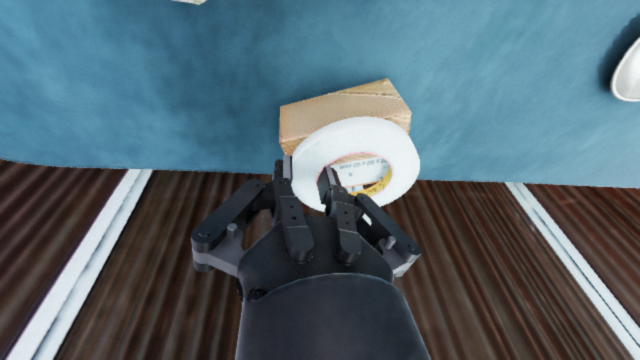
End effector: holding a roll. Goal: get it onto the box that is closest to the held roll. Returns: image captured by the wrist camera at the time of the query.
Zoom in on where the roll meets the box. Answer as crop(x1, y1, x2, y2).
crop(200, 20, 420, 240)
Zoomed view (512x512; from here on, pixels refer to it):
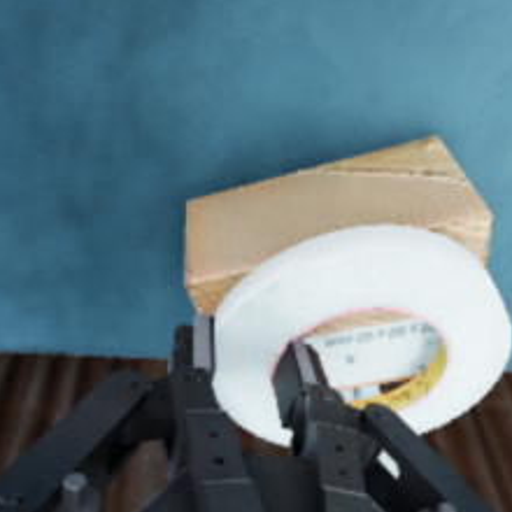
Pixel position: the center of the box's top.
[345, 330]
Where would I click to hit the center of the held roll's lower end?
[353, 351]
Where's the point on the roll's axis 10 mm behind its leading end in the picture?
[356, 369]
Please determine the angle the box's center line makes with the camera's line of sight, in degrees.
47.4 degrees
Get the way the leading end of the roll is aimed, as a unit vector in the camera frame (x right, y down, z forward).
[-0.04, -0.79, 0.61]
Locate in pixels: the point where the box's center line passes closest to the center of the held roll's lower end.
[348, 342]
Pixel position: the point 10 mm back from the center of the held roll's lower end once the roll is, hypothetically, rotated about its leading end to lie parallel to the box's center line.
[357, 369]
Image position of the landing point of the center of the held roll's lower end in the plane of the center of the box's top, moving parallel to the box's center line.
[351, 339]
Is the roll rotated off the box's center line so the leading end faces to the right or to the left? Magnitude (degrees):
Right, 1.5 degrees
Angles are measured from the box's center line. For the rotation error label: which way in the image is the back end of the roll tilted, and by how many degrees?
Left, 1.5°
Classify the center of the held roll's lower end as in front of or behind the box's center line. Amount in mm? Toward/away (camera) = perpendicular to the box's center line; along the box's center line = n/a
Behind, 6 mm
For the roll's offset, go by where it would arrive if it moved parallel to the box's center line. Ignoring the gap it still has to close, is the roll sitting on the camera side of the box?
No
